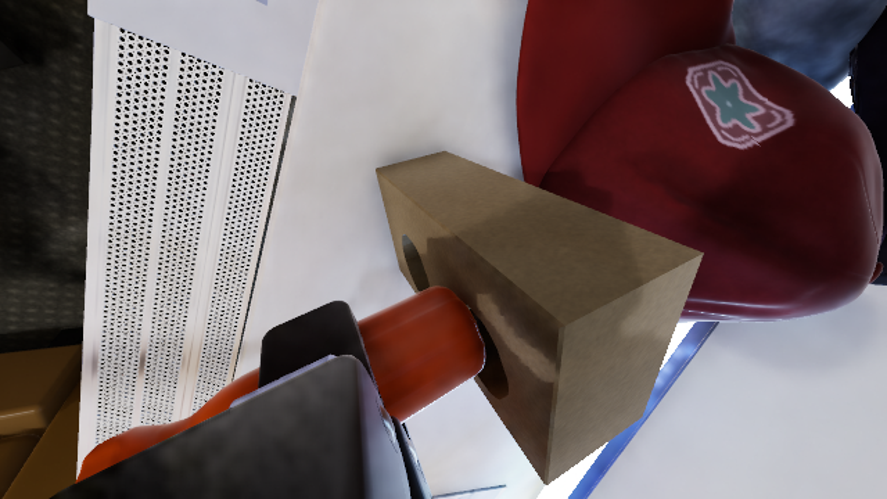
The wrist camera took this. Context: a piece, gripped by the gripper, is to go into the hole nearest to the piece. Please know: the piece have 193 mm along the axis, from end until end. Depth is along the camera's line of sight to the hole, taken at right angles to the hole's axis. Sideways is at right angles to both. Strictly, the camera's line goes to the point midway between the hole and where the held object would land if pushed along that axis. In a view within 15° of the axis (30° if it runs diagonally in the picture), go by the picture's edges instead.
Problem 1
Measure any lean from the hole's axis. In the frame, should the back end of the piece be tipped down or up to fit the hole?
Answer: up
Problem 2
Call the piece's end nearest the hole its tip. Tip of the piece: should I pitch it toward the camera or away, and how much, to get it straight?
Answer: Toward, 2°
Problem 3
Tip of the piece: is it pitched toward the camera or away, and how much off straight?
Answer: Away, 2°
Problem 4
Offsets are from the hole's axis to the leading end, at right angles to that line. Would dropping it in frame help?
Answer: Yes
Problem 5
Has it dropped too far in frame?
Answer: No
